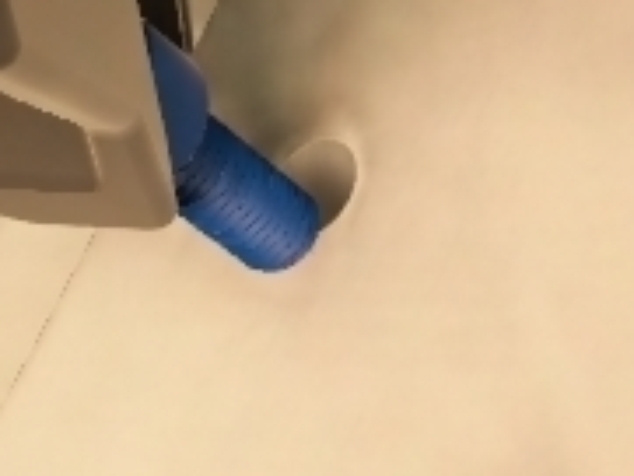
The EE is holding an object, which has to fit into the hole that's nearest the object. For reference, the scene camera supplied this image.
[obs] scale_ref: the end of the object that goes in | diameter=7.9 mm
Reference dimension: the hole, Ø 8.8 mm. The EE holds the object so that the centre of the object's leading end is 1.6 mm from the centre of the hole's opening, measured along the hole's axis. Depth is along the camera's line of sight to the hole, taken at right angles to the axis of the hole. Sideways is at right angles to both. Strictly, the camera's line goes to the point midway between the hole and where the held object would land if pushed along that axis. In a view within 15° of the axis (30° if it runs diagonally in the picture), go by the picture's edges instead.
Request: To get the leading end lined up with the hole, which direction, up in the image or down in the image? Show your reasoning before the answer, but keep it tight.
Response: Leading end at [279, 231], hole at [311, 187]
Gap along the axis ≈ 1.6 mm
Pushed straight in, it lands at [290, 239]
Its miss has a component of 54.1 px down in the image
Scale that way ≈ 11.94 px/mm
Offset = 54.1 / 11.94 = 4.5 mm
Final answer: Up
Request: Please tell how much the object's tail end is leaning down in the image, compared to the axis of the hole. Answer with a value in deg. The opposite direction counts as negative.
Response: -2
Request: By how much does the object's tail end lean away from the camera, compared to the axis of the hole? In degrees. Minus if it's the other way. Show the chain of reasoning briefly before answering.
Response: Leading end at [279, 231]
10 mm back along its center line: [214, 180]
If it were straight, that would be at [207, 181]
The difference has a component of 6.0 px toward the camera
At about 8.28 px/mm, that's 6.0 / 8.28 = 0.7 mm
Its tail end leans asin(0.7 / 10) = 4° that way, so its leading end points away from the camera
Final answer: -4
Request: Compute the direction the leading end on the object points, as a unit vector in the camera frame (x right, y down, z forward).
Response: [0.58, 0.30, 0.75]
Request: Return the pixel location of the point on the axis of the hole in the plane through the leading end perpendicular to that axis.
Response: [300, 179]
